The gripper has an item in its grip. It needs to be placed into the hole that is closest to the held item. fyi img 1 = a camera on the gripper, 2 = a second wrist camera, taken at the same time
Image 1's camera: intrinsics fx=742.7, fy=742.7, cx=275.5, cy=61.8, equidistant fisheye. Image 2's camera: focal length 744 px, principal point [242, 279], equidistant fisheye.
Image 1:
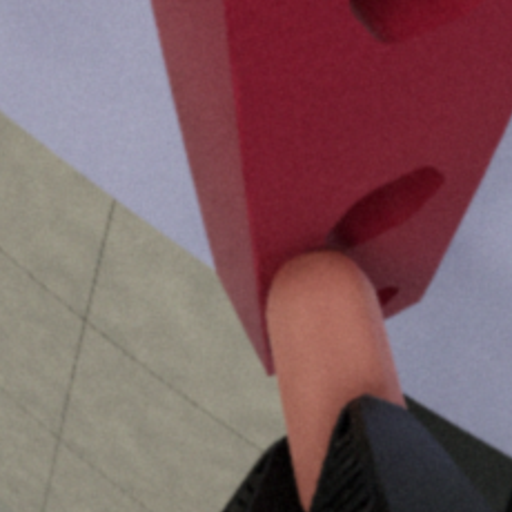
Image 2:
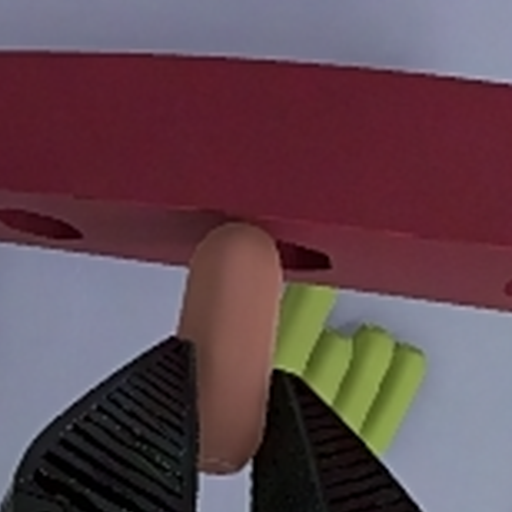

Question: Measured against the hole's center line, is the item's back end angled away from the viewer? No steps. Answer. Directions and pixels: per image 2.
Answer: no
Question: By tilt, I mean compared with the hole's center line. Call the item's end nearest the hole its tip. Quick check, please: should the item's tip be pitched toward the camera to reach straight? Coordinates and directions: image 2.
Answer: Yes
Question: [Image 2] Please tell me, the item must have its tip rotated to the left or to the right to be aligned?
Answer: To the right.
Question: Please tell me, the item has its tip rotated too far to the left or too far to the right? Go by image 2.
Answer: Too far to the left.
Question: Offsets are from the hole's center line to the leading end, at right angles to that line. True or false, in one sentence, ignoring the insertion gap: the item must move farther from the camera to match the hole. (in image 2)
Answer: True, it must move farther from the camera.
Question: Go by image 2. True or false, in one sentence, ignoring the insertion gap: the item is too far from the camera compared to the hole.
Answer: False, it is not too far from the camera.
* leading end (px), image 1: [312, 266]
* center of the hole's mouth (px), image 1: [386, 209]
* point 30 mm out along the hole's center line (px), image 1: [469, 343]
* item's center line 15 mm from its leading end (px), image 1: [328, 337]
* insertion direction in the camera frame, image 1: [-0.44, -0.72, 0.53]
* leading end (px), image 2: [242, 238]
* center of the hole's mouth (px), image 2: [279, 255]
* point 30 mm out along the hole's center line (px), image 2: [257, 377]
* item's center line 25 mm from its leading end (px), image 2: [226, 339]
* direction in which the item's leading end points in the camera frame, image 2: [0.13, -0.85, 0.50]
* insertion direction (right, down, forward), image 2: [0.19, -0.96, 0.22]
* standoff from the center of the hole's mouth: 1.8 mm
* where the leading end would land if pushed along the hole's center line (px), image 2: [243, 231]
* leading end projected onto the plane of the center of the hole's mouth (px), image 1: [308, 258]
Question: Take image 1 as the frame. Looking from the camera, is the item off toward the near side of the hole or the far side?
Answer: Far side
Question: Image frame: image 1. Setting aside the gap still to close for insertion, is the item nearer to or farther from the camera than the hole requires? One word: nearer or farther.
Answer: farther
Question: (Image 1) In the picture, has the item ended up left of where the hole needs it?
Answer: Yes
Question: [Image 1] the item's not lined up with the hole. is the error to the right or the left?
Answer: to the left
